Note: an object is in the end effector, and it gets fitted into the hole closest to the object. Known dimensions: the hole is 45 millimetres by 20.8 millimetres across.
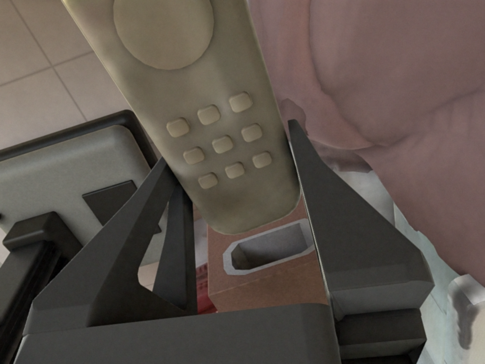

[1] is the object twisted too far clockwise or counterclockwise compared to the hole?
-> counterclockwise
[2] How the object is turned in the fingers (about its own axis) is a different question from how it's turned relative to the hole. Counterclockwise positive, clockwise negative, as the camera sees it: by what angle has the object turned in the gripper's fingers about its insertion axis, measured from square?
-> 11°
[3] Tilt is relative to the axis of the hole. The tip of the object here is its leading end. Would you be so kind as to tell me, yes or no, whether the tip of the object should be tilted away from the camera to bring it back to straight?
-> No
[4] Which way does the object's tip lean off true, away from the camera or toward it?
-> Away
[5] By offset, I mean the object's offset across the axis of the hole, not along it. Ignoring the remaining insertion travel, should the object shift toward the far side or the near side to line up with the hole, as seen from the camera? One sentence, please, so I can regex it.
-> It should shift toward the far side.
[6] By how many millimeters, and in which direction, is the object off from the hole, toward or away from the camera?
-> 11.1 mm toward the camera
